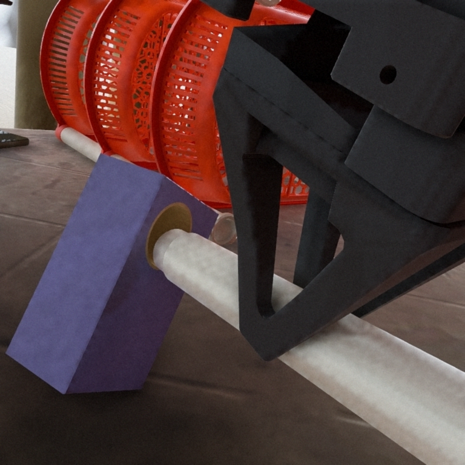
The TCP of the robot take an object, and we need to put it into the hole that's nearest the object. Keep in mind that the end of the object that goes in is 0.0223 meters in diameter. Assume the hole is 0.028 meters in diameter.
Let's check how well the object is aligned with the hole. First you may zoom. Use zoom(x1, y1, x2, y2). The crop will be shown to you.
zoom(90, 140, 280, 330)
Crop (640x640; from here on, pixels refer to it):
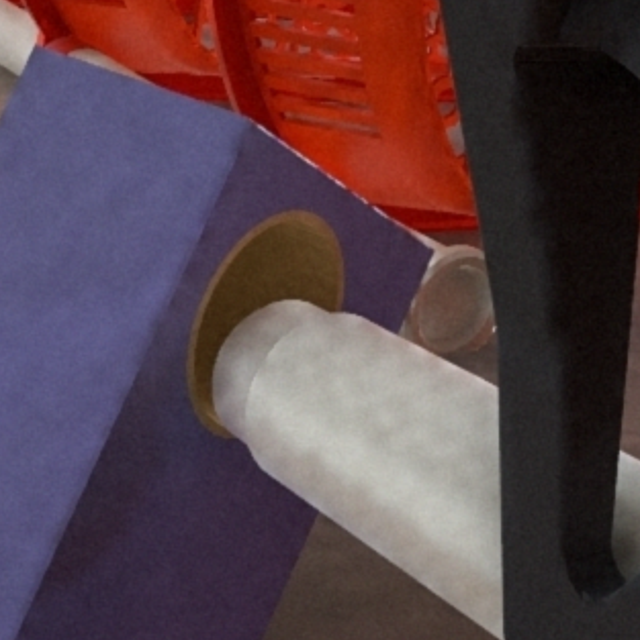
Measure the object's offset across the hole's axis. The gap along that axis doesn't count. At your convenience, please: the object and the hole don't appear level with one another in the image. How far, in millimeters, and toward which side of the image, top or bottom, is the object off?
Toward the bottom, 4.9 mm
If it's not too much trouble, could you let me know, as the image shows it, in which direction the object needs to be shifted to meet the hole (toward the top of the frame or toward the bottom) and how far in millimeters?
Toward the top of the frame, 4.9 mm
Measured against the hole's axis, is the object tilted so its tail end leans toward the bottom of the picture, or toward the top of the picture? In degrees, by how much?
5 deg down
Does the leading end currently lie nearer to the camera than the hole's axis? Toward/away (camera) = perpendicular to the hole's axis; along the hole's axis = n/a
yes
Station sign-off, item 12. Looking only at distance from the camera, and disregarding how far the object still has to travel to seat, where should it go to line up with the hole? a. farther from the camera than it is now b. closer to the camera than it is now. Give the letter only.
a
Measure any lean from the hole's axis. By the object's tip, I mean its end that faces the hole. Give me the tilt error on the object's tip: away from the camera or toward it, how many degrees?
Away from the camera, 17°
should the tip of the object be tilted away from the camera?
no
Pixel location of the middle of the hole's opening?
(269, 325)
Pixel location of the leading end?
(273, 369)
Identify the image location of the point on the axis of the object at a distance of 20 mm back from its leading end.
(368, 427)
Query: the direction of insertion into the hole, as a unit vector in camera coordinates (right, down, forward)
[-0.83, -0.32, 0.46]
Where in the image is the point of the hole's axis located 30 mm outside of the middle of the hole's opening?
(464, 406)
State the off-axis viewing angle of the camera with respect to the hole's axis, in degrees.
56
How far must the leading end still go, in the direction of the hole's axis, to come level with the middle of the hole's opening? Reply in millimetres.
4.3 mm
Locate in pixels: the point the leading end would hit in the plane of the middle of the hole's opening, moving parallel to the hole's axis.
(247, 358)
